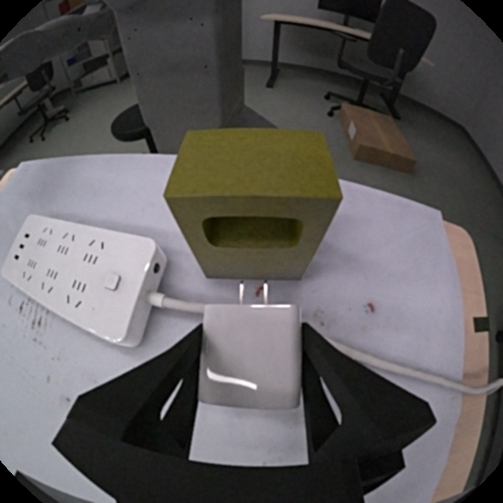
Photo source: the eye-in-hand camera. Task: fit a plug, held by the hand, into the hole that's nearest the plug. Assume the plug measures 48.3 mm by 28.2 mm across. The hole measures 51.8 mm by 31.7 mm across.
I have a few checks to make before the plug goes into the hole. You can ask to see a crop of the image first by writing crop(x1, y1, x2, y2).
crop(140, 170, 410, 440)
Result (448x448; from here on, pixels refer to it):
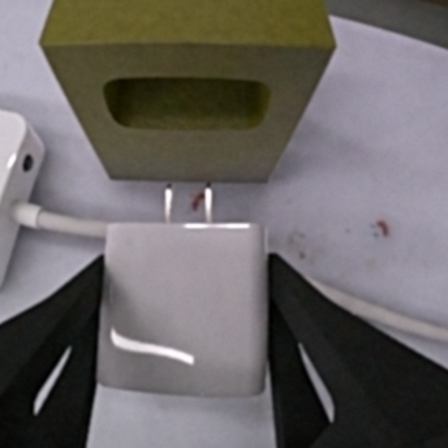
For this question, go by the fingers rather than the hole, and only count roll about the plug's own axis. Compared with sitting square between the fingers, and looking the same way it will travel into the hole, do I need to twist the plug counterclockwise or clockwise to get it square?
clockwise
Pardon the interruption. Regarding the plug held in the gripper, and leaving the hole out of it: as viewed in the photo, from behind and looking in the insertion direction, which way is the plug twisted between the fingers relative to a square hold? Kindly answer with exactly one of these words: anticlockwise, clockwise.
anticlockwise
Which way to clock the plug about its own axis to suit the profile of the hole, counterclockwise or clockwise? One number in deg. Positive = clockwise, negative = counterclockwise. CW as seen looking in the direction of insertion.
8
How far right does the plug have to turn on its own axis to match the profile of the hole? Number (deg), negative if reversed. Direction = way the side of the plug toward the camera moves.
8
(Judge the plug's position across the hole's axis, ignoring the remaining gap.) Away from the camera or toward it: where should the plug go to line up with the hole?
Toward it
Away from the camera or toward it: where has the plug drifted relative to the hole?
Away from it
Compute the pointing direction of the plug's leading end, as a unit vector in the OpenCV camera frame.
[0.03, -0.90, 0.44]
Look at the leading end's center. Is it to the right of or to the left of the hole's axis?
right
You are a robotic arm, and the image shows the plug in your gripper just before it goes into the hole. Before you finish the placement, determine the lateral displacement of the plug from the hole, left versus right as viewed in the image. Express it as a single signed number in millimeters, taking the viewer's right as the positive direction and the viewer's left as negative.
+1.7 mm
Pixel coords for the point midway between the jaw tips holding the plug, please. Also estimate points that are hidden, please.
(187, 270)
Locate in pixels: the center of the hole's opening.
(186, 106)
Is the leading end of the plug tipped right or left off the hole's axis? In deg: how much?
0°
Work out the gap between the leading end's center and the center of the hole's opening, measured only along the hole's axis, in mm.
20.8 mm
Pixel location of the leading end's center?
(189, 184)
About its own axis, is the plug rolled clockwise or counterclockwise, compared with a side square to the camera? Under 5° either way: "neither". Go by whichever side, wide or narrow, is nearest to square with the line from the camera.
counterclockwise
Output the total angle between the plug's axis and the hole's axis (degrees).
1°
